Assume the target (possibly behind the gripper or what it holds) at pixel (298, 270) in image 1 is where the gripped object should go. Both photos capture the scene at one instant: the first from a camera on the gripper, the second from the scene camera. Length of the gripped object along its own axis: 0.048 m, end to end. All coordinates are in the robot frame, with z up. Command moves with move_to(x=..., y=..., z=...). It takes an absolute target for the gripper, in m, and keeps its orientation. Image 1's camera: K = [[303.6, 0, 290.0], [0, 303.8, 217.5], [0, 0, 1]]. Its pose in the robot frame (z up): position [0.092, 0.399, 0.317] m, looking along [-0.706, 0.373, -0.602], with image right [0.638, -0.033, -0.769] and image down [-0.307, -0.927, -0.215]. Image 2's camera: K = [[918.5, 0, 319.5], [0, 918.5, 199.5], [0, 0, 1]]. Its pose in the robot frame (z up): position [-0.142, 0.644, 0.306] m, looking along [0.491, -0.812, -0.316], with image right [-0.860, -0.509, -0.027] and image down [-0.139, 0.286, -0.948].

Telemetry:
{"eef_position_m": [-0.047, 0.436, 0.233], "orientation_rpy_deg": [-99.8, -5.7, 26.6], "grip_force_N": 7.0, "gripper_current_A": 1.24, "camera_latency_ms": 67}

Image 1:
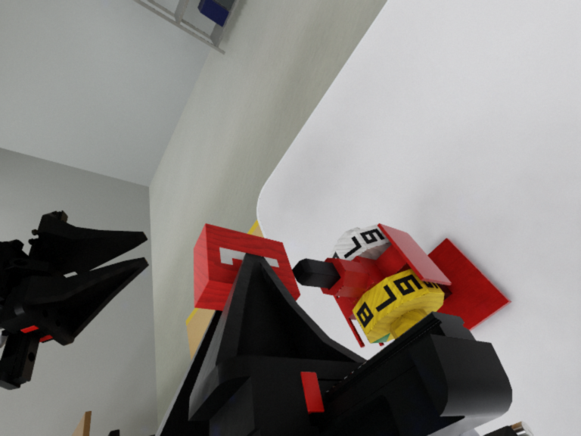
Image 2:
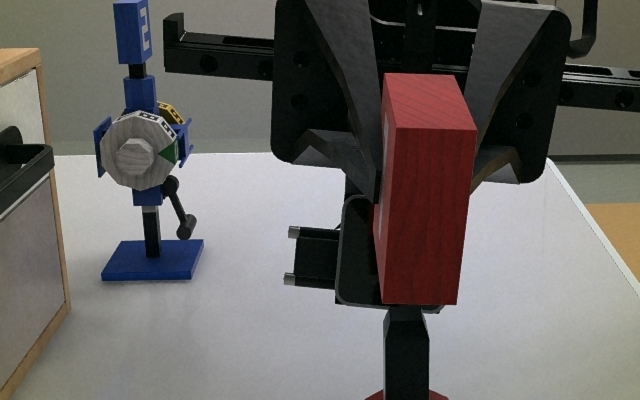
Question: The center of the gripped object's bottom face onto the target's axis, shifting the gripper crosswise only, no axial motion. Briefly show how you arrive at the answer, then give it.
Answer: Now at [-0.047, 0.436, 0.233]
Move by [-0.001, 0.006, 0.000]
x: -0.047 - 0.001 = -0.048
y: 0.436 + 0.006 = 0.442
z: 0.233 + 0.000 = 0.233
=> move_to(x=-0.048, y=0.442, z=0.233)
